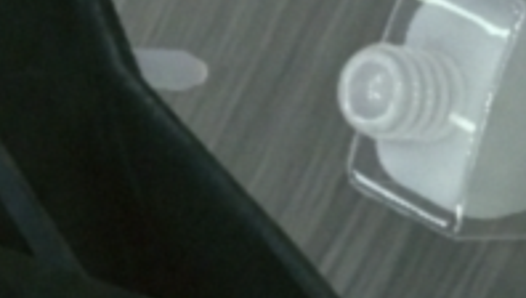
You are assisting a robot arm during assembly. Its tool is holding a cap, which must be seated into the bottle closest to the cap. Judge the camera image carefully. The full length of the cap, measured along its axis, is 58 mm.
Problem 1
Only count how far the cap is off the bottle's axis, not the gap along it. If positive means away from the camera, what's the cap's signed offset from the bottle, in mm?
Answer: -3.1 mm
